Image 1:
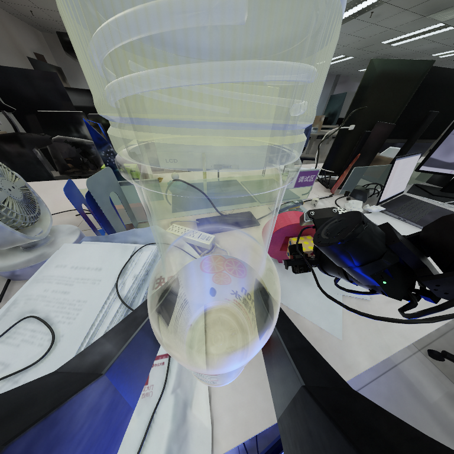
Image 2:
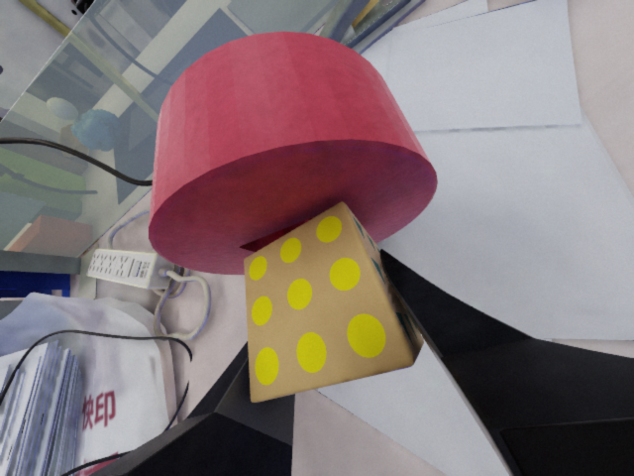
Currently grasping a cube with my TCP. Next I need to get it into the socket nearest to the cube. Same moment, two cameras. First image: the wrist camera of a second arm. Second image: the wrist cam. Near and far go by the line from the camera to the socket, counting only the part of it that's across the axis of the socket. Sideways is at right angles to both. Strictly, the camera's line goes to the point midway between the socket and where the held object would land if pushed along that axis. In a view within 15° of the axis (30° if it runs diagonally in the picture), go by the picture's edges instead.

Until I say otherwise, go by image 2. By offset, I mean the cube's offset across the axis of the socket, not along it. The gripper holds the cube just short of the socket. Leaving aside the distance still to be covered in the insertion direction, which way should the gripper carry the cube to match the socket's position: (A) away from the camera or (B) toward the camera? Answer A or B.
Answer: A
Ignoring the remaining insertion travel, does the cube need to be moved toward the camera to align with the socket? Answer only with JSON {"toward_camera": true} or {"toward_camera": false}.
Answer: {"toward_camera": false}
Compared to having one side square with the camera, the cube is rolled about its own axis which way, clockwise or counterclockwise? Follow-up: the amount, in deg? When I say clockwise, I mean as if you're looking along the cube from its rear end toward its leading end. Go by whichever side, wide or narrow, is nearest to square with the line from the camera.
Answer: Counterclockwise, 23°
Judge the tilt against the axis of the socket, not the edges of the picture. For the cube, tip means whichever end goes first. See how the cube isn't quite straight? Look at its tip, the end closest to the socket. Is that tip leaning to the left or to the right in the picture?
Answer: Left
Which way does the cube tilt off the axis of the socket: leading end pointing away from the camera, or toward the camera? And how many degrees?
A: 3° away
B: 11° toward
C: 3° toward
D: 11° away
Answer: D
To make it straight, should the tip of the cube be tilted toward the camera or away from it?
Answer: The tip should be tilted 11° toward the camera.
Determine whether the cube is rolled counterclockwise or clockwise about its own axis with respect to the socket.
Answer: Counterclockwise
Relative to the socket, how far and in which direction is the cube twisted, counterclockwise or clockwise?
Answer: It's twisted 7° counterclockwise.
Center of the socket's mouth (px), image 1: (292,244)
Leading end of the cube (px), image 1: (297,245)
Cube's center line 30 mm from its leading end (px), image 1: (304,252)
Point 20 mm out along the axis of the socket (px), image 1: (295,249)
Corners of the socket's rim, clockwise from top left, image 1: (285,236), (307,237), (299,251), (279,250)
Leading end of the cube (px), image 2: (318,250)
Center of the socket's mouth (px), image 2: (307,242)
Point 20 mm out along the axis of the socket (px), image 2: (314,272)
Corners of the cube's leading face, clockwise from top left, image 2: (242,258), (342,198), (377,244), (305,278)
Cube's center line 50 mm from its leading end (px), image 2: (346,348)
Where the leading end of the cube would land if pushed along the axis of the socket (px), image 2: (314,234)
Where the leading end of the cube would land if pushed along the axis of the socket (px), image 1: (296,242)
